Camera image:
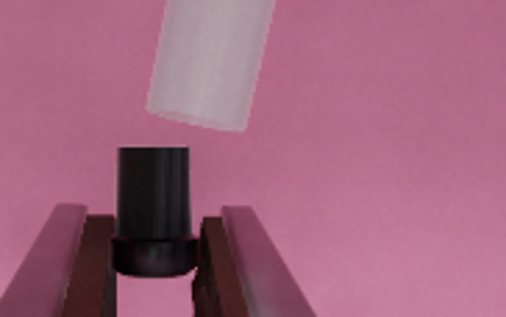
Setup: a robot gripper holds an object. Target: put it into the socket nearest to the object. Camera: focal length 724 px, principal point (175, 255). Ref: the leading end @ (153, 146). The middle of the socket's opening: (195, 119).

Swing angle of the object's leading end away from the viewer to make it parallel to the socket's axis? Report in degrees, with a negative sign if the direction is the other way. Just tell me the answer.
-8
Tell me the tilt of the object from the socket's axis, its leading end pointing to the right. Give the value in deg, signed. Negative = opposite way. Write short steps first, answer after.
Leading end at (153, 146)
10 mm back along its center line: (154, 251)
If it were straight, that would be at (133, 246)
The difference has a component of 21.3 px to the right
At about 10.3 px/mm, that's 21.3 / 10.3 = 2.1 mm
Its back end leans asin(2.1 / 10) = 12° that way, so its leading end points to the left
Final answer: -12
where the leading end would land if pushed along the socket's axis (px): (160, 112)
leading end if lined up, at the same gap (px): (188, 153)
